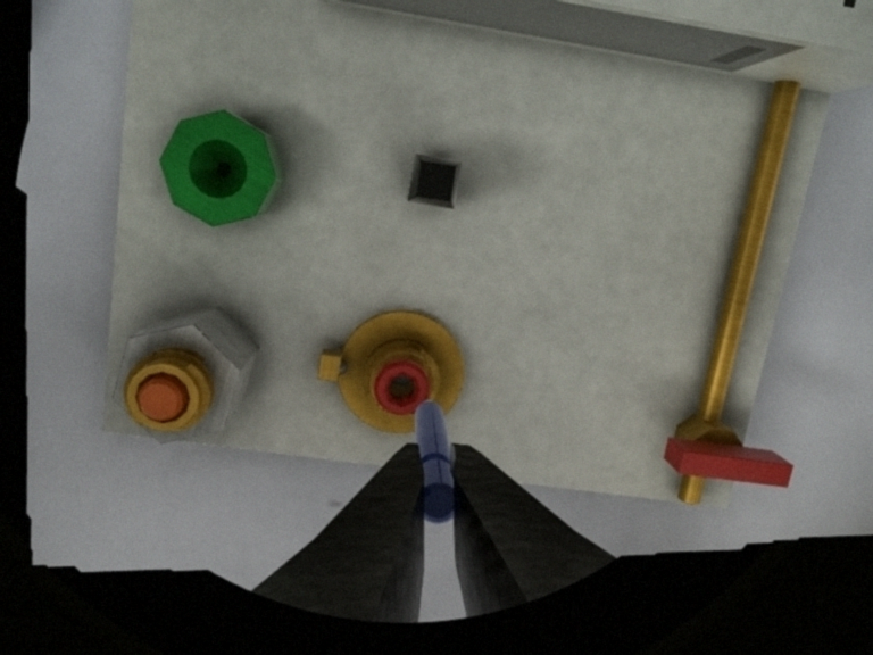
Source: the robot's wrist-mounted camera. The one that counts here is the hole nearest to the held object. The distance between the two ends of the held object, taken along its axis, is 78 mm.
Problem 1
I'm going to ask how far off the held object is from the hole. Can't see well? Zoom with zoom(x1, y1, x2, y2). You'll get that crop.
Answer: zoom(330, 320, 480, 470)
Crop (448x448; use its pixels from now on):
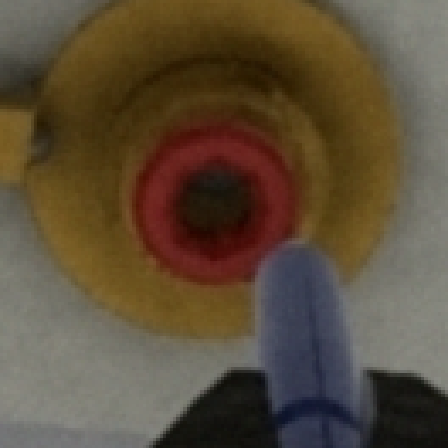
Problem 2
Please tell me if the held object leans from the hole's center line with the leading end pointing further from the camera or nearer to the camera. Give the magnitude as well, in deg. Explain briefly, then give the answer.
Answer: If it were straight, the held object would be seen about 18° from end-on
It's seen about 13° from end-on
Its rear end leans 18 - 13 = 5° nearer to the camera, so its leading end points further from the camera
Final answer: 5° further
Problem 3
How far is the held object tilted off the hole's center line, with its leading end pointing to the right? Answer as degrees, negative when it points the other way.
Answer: 1
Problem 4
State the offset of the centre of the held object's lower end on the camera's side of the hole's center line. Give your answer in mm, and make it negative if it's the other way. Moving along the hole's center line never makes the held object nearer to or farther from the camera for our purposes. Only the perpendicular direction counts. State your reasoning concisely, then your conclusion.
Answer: Leading end at [294, 257], hole at [216, 209]
Gap along the axis ≈ 25.6 mm
Pushed straight in, it lands at [282, 184]
Its miss has a component of 17.4 px nearer to the camera
Scale that way ≈ 8.95 px/mm
Offset = 17.4 / 8.95 = 1.9 mm
Final answer: 1.9
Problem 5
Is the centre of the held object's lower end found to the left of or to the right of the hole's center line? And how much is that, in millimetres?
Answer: 7.4 mm right
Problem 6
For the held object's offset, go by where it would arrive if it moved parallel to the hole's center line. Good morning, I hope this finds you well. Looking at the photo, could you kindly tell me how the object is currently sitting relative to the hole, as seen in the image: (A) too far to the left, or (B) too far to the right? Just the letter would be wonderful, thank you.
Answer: B
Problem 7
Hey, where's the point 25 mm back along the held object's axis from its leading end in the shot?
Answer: [301, 325]
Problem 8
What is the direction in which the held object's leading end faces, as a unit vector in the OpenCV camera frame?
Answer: [-0.04, -0.12, 0.99]
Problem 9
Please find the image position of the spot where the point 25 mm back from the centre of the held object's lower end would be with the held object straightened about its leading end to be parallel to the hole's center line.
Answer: [309, 348]
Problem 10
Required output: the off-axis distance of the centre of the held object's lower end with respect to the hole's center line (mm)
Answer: 7.6
